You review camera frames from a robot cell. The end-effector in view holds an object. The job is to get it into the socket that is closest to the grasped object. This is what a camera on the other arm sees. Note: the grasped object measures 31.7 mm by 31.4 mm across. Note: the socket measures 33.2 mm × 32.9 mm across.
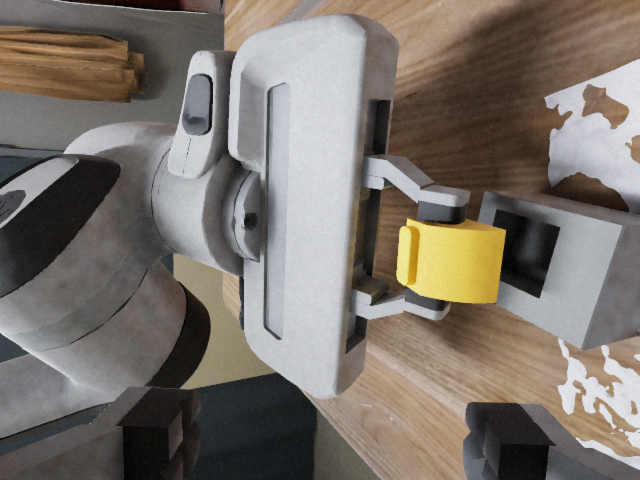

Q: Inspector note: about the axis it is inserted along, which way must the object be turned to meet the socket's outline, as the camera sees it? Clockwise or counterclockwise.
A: clockwise

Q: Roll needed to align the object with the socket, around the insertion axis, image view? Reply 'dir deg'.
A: cw 5.1

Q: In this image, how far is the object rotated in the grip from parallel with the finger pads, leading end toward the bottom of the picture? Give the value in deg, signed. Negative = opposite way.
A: -0.1

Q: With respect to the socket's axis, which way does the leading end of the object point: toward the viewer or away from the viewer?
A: Toward

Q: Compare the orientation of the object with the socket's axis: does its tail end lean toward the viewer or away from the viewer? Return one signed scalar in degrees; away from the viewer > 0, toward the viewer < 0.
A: 12.0

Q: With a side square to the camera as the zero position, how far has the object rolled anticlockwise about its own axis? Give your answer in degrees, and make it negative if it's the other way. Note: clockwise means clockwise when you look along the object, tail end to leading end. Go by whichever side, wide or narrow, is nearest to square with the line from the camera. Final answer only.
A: -17.2

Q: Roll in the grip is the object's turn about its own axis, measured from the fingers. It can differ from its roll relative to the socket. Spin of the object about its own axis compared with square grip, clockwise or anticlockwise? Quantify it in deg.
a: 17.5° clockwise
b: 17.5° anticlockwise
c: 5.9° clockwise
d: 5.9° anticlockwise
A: d

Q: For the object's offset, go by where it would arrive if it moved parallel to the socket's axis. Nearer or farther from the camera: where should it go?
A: nearer

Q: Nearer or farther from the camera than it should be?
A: farther

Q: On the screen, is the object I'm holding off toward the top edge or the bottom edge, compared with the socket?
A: bottom

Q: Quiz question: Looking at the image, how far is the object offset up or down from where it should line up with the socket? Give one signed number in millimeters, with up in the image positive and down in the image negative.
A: -1.3 mm
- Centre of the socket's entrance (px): [517, 251]
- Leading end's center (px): [477, 257]
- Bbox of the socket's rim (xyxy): [481, 208, 560, 298]
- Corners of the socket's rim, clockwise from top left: [496, 208], [560, 227], [539, 298], [481, 271]
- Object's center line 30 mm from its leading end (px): [418, 260]
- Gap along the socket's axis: 20.3 mm
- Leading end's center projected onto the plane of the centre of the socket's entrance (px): [507, 255]
